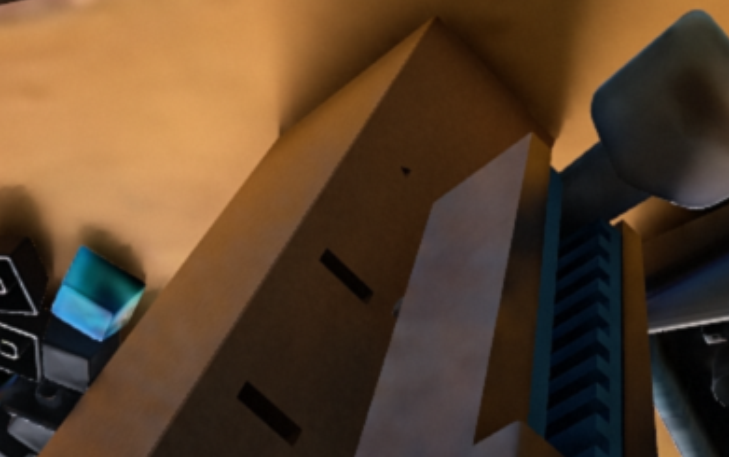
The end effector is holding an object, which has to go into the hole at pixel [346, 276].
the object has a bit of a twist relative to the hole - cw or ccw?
ccw

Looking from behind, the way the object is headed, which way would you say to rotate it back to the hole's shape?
Clockwise.

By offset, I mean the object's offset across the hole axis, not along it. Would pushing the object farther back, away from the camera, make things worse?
Yes

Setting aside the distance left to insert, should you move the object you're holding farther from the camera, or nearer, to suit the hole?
Nearer

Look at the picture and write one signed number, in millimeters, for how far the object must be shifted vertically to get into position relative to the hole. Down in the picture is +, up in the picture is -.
-9 mm

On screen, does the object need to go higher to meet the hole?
Yes

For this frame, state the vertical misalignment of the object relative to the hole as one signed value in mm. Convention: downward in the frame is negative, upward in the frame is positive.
-9 mm

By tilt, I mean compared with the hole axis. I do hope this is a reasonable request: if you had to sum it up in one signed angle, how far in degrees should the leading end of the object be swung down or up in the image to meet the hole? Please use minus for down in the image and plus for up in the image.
+3°

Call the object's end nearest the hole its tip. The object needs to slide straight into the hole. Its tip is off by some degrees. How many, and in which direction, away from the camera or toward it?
5 degrees, toward the camera.
